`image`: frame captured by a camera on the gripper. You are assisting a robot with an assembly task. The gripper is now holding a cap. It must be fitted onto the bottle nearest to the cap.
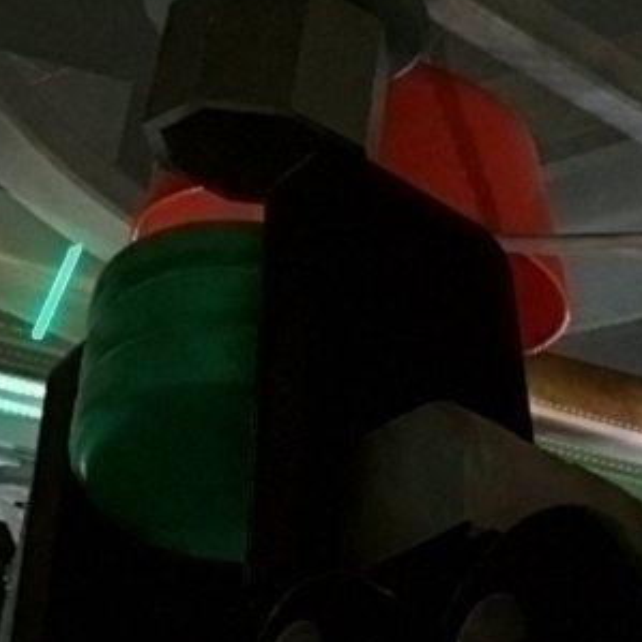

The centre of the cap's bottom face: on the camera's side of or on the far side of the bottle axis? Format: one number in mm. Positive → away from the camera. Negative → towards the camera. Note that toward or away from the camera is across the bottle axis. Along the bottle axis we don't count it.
+9.4

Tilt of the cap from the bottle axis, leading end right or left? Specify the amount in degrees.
left, 4.7°

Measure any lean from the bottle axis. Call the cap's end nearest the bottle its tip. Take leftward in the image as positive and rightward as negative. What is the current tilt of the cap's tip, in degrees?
4.7°

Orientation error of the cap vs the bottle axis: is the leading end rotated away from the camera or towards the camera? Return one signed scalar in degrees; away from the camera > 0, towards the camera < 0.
+16.7
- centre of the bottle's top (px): (256, 157)
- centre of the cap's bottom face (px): (239, 314)
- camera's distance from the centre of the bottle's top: 14.5 cm
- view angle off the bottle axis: 64.9°
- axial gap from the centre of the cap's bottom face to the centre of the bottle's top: 10.0 mm
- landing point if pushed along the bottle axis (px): (258, 204)
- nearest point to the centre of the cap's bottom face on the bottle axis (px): (236, 270)
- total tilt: 17.3°
